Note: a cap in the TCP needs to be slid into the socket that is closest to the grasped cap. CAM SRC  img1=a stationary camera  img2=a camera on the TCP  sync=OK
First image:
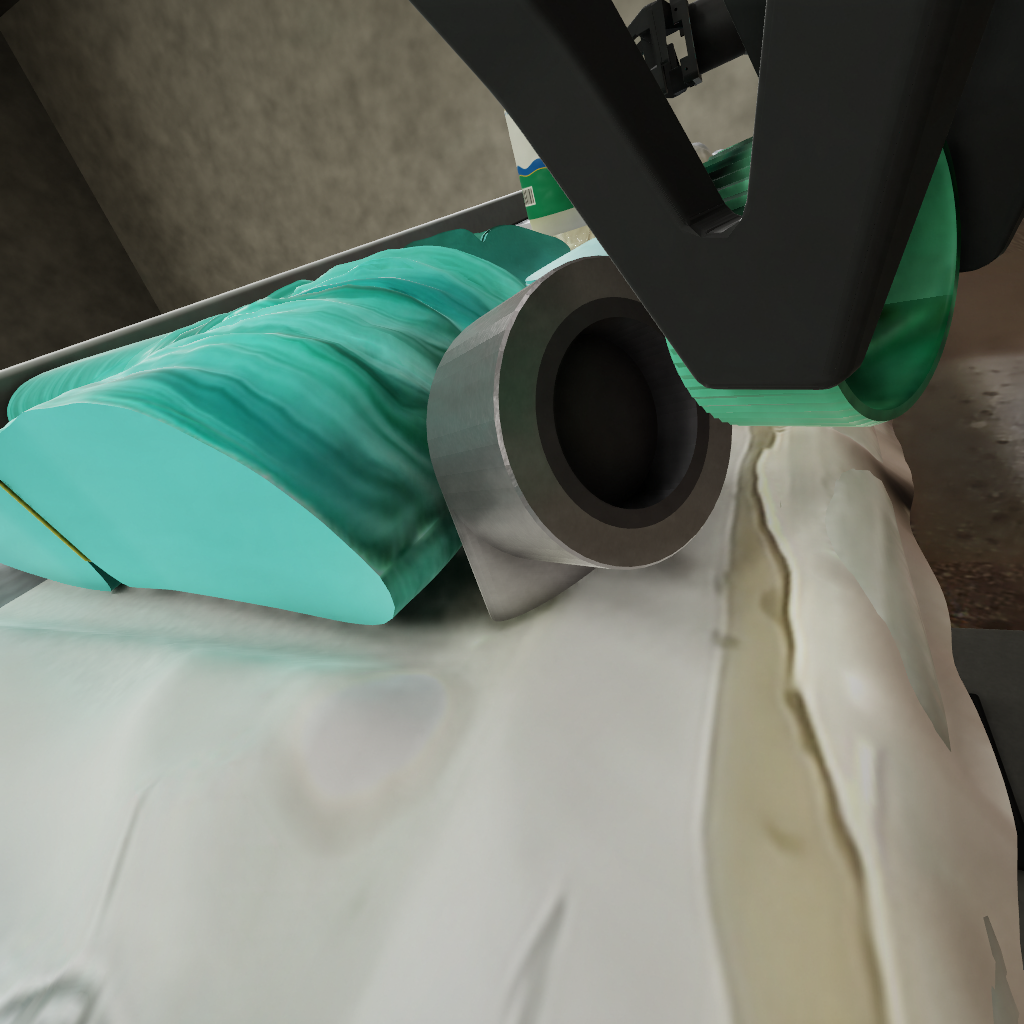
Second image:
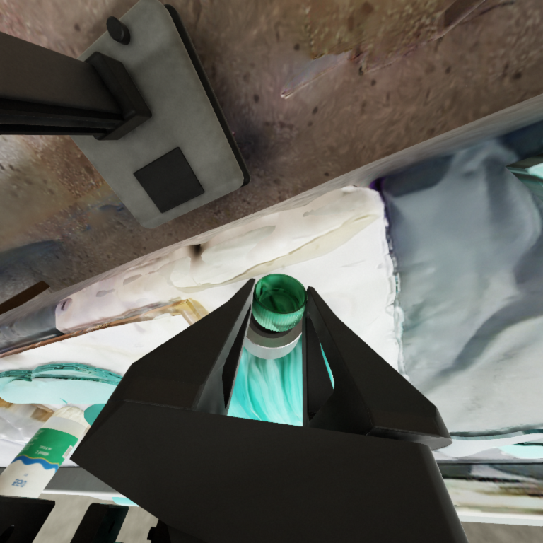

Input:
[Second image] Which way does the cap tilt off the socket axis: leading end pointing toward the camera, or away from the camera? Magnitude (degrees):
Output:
Toward, 9.0 degrees
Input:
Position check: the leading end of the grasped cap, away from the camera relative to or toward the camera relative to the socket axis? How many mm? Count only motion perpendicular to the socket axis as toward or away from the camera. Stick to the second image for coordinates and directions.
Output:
Toward, 12 mm
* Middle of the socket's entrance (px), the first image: (631, 413)
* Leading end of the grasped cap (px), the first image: (741, 295)
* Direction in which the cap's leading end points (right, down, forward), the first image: [-0.56, -0.13, 0.82]
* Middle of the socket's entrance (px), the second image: (271, 313)
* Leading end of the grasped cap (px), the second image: (277, 309)
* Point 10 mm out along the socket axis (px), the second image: (272, 306)
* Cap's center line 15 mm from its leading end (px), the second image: (280, 294)
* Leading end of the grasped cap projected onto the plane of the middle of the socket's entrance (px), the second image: (273, 328)
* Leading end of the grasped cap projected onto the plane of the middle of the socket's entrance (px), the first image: (594, 353)
